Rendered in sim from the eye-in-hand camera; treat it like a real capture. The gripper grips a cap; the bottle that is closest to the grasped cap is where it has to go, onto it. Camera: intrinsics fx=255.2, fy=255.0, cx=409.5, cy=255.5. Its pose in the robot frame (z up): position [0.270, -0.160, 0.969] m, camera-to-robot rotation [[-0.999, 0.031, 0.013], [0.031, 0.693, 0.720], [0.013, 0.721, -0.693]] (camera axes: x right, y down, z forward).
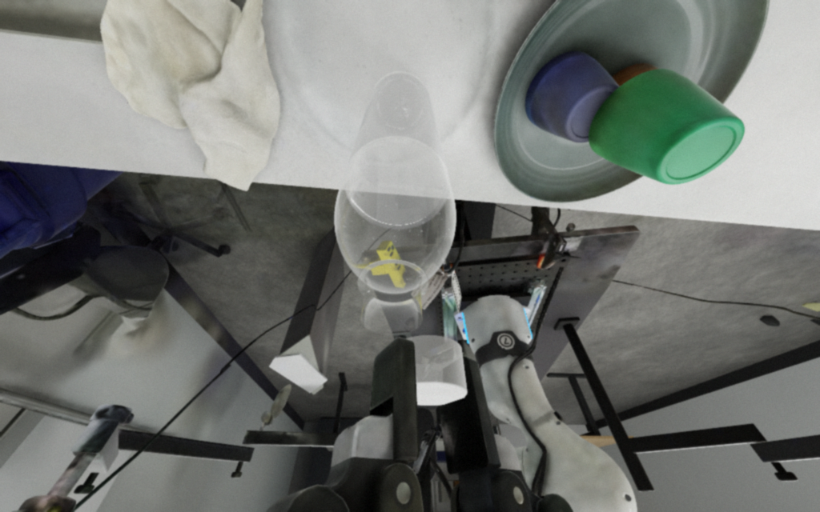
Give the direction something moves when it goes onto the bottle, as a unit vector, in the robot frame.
[0.00, 0.00, -1.00]

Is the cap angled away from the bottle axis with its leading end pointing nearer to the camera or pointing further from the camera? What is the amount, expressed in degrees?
0°

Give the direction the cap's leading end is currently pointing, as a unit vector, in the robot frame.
[-0.03, 0.01, -1.00]

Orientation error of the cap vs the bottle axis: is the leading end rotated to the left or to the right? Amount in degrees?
2° right

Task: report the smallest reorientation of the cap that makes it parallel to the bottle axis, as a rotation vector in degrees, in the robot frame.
[-1, -2, 0]

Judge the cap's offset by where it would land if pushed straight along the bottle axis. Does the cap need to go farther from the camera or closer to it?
Closer to the camera, by 14.6 mm.

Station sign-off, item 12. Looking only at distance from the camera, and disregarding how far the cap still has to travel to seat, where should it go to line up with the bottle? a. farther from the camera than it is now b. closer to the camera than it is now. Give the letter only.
b

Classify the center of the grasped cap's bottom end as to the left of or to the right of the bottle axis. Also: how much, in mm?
15.2 mm right

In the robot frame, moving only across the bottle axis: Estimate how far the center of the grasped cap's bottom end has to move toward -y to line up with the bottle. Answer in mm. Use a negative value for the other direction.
14.9

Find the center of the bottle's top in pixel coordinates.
(393, 286)

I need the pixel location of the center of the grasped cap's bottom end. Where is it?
(427, 351)

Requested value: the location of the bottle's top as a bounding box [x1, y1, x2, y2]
[357, 263, 428, 306]

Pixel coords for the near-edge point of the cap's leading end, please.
(429, 335)

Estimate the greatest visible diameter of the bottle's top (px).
71

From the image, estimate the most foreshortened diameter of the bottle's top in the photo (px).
43

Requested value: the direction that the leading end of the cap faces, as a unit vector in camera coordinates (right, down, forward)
[0.02, -0.72, 0.70]

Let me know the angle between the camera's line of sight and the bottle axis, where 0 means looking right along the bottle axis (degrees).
53

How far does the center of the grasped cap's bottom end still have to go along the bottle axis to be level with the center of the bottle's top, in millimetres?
24.4 mm

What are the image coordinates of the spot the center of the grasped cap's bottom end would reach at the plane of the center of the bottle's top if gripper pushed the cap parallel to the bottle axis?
(424, 303)
